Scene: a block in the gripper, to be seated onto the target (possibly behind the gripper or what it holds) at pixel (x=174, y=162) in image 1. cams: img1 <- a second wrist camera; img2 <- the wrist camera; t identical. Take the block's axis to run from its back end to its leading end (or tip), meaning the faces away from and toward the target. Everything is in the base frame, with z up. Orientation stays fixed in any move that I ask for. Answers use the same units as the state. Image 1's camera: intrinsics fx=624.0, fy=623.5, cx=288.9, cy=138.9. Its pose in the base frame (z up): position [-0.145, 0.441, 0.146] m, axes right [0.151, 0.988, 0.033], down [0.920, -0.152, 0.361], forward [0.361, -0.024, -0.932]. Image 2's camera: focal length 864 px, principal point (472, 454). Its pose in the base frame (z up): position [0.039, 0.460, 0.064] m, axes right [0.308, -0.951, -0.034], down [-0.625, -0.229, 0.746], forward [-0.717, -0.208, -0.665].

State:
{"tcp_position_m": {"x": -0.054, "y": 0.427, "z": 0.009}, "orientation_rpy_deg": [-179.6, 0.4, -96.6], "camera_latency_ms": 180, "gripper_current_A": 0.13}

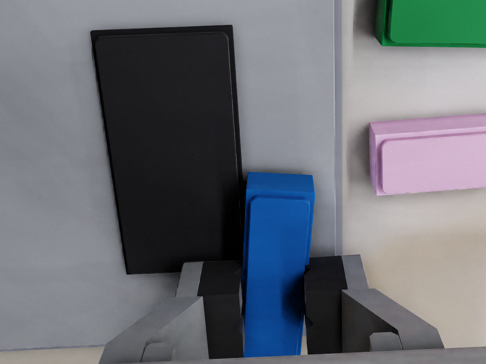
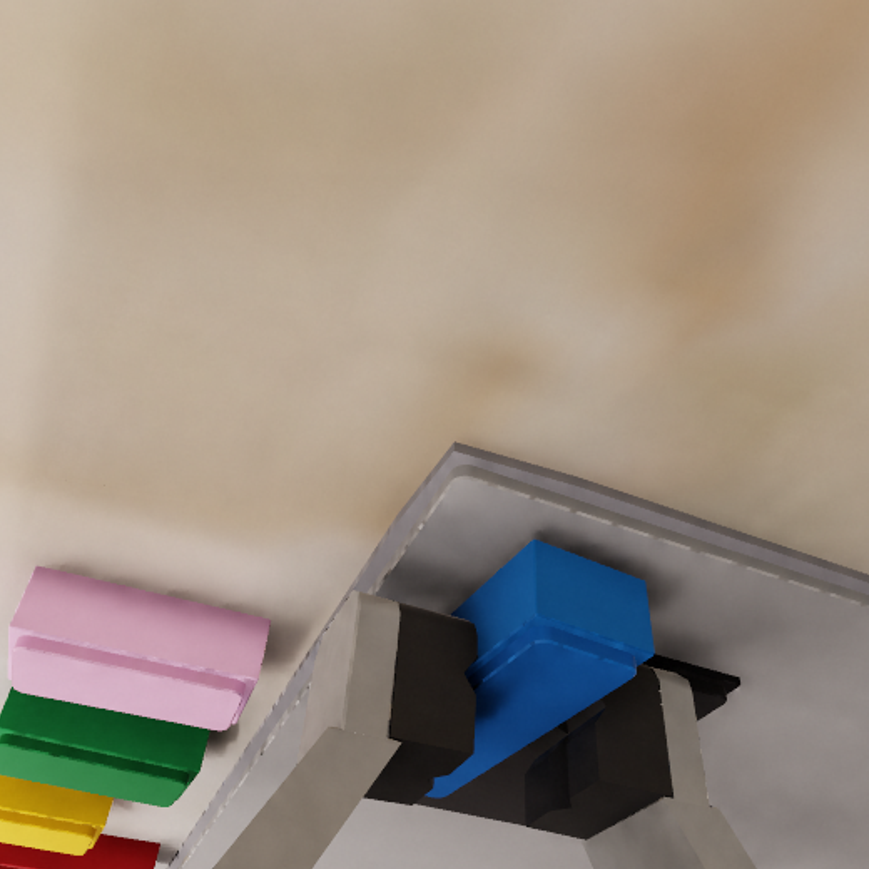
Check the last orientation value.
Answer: [-179.6, 0.4, -96.6]

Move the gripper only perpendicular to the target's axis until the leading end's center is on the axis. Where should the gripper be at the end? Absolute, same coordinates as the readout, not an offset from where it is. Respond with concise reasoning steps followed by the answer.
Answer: Now at {"x": -0.054, "y": 0.427, "z": 0.009}
Move by {"x": -0.030, "y": -0.020, "z": 0.000}
x: -0.054 - 0.030 = -0.084
y: 0.427 - 0.020 = 0.407
z: 0.009 + 0.000 = 0.009
So: {"x": -0.084, "y": 0.407, "z": 0.009}

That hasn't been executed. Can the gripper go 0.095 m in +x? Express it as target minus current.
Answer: {"x": 0.095, "y": 0.000, "z": 0.000}
